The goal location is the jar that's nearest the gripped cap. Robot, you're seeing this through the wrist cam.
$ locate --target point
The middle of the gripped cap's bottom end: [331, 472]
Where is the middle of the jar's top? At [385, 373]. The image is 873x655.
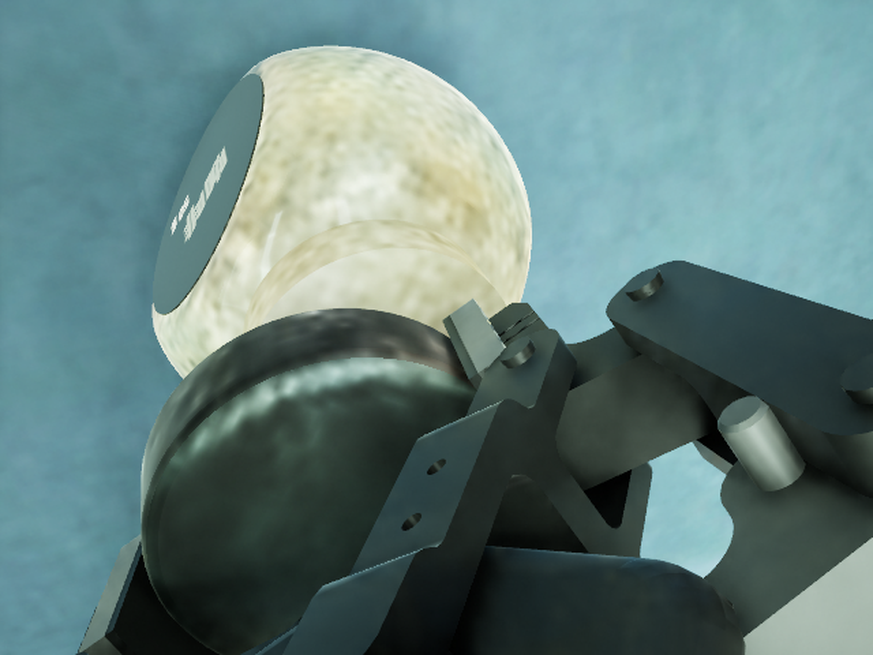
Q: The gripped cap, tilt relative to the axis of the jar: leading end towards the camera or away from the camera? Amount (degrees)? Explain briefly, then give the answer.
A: If it were straight, the gripped cap would be seen about 40° from end-on
It's seen about 36° from end-on
Its back end leans 40 - 36 = 4° towards the camera, so its leading end points away from the camera
So: away, 4°
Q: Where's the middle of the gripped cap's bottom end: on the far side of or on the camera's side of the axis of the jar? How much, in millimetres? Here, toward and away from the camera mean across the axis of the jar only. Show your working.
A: Leading end at [331, 472], jar at [385, 373]
Gap along the axis ≈ 21.6 mm
Pushed straight on, it lands at [313, 403]
Its miss has a component of 6.4 px away from the camera
Scale that way ≈ 4.19 px/mm
Offset = 6.4 / 4.19 = 1.5 mm
So: far side, 1.5 mm
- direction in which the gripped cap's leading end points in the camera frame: [-0.25, -0.45, 0.86]
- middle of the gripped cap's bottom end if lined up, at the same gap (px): [410, 439]
